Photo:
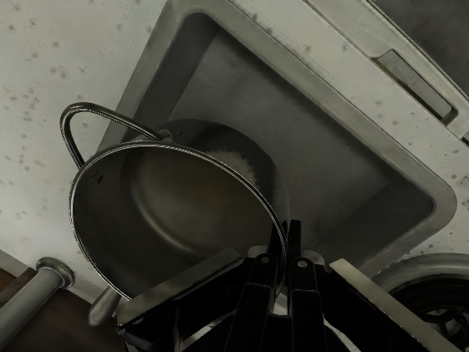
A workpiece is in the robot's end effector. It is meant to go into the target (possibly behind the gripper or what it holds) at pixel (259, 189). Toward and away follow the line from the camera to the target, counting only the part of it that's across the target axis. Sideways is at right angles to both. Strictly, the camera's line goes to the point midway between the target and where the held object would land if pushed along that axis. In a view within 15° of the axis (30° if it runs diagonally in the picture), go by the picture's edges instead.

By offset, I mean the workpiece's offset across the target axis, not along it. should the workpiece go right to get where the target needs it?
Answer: yes
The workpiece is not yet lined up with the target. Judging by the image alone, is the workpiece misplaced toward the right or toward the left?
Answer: Toward the left
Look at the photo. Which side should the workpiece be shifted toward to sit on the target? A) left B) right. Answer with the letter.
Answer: B
